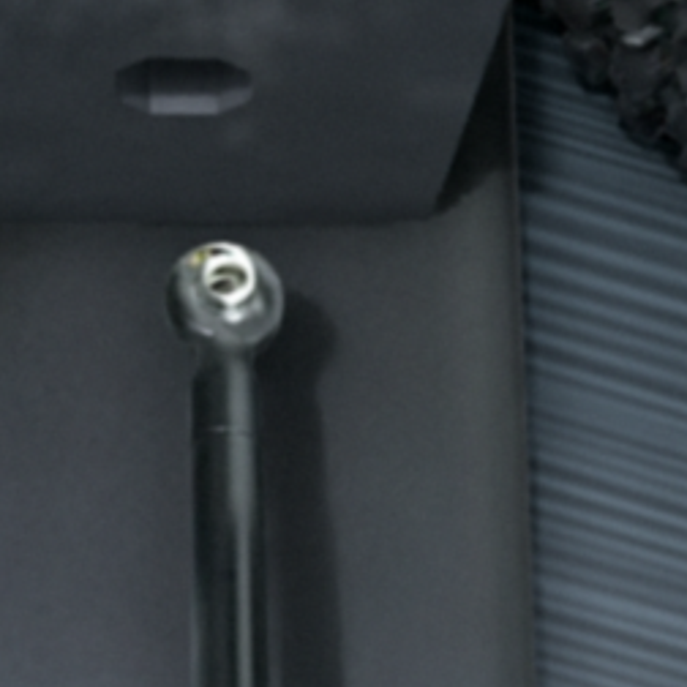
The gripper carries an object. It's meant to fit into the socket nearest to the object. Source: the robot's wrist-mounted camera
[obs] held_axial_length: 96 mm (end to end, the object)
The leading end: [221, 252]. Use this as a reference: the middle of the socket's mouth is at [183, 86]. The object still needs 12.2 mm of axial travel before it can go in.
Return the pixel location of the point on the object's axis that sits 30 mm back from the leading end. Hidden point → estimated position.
[230, 590]
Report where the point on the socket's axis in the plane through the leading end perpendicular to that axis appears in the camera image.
[186, 227]
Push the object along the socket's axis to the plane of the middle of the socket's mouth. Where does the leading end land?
[218, 117]
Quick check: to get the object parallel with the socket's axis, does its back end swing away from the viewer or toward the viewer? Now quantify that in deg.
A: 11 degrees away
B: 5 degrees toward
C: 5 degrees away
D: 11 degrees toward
A
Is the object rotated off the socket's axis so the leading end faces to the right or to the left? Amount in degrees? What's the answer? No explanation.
0 degrees
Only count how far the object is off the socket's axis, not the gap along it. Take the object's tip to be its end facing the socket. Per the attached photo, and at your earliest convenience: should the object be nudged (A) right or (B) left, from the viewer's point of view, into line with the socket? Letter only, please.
B
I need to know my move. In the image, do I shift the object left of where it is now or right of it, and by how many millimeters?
Left of it, 2.8 mm
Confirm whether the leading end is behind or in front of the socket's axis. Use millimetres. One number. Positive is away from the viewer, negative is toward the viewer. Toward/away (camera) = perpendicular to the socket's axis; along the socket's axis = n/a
+4.9
